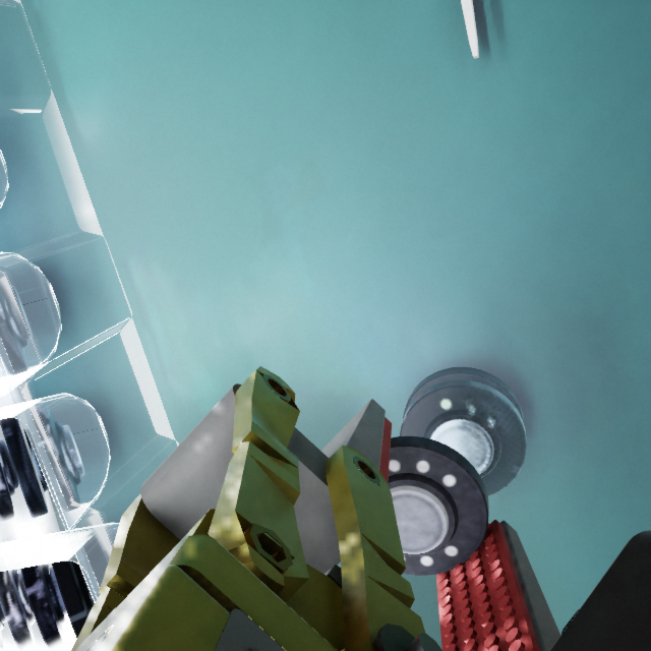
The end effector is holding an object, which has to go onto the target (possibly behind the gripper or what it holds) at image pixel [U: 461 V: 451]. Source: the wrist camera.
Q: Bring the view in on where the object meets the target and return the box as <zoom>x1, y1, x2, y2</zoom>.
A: <zoom>280, 400, 530, 650</zoom>
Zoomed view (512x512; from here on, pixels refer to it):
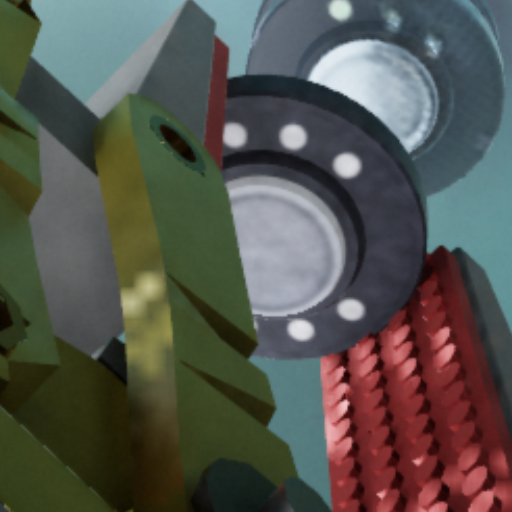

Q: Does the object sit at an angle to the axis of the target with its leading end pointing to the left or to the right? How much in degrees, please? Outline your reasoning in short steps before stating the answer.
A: Leading end at [275, 208]
10 mm back along its center line: [265, 253]
If it were straight, that would be at [266, 251]
The difference has a component of 0.8 px to the left
At about 8.81 px/mm, that's 0.8 / 8.81 = 0.1 mm
Its rear end leans asin(0.1 / 10) = 1° that way, so its leading end points to the right
Final answer: Right, 1 deg

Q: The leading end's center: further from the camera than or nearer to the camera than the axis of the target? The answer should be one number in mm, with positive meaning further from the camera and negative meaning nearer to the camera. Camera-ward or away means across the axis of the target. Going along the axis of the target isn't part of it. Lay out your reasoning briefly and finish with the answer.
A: Leading end at [275, 208], target at [370, 106]
Gap along the axis ≈ 30.1 mm
Pushed straight on, it lands at [298, 99]
Its miss has a component of 6.6 px further from the camera
Scale that way ≈ 6.52 px/mm
Offset = 6.6 / 6.52 = 1.0 mm
Final answer: 1.0

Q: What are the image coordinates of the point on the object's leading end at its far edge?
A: [256, 332]

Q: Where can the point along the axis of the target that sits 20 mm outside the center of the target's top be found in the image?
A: [363, 176]

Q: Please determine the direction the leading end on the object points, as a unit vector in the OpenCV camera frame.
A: [0.23, -0.31, 0.92]

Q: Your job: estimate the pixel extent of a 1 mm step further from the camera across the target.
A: 6.6

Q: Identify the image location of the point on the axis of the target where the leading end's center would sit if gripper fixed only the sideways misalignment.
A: [358, 217]

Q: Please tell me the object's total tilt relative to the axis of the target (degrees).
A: 2 deg
